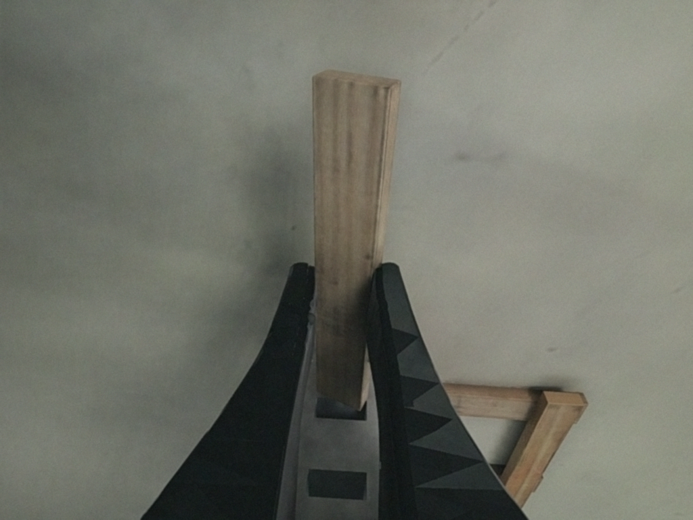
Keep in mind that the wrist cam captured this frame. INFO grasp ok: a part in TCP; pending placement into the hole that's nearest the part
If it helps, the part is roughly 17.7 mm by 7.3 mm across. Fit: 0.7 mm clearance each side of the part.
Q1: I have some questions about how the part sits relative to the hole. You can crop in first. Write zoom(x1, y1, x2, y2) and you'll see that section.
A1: zoom(180, 270, 420, 510)
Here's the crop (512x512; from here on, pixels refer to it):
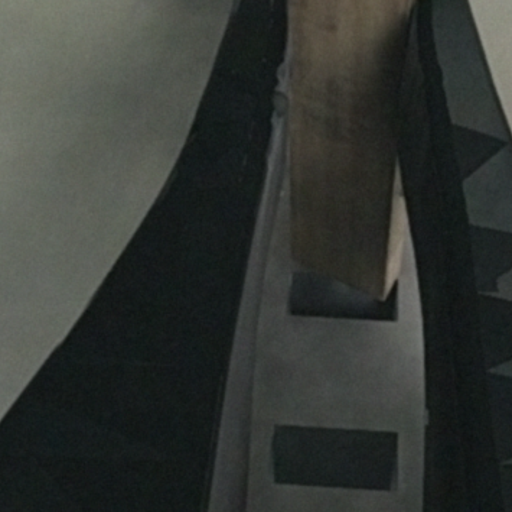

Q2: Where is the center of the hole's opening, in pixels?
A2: (343, 296)

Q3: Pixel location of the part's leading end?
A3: (345, 265)

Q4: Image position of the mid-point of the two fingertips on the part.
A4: (350, 31)

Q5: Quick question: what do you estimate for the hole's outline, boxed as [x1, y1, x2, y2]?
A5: [285, 271, 398, 322]

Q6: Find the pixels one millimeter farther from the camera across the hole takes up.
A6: 5.0

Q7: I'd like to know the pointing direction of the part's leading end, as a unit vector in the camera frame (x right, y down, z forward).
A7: [-0.04, 0.80, 0.60]

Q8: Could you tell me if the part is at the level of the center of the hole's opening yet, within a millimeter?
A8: no

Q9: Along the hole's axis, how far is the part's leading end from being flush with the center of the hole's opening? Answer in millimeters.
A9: 6.4 mm

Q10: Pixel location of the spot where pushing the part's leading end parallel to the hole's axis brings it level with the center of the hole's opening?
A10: (343, 288)

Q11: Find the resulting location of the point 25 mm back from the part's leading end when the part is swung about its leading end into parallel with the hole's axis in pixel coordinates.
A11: (351, 163)

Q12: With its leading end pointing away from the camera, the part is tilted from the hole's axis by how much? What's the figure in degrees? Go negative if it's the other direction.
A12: +1

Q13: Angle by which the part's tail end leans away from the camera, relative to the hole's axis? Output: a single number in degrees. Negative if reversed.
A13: -1

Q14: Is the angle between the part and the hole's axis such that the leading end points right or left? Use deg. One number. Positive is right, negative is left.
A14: +1

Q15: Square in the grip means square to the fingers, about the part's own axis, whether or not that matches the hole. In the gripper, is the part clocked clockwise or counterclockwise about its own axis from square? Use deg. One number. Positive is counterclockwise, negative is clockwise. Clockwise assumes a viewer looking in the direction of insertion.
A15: -25

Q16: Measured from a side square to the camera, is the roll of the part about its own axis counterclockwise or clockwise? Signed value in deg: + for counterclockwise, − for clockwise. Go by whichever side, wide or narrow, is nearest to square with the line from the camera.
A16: -24

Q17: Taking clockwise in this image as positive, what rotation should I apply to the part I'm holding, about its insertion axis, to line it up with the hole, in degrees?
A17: -23°

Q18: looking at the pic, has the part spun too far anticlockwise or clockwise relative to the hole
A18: clockwise

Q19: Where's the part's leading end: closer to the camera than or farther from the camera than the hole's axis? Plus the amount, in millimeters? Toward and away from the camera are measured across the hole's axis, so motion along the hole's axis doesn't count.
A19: 1.6 mm farther

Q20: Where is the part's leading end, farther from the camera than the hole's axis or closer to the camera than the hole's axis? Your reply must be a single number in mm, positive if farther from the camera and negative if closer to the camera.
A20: +1.6
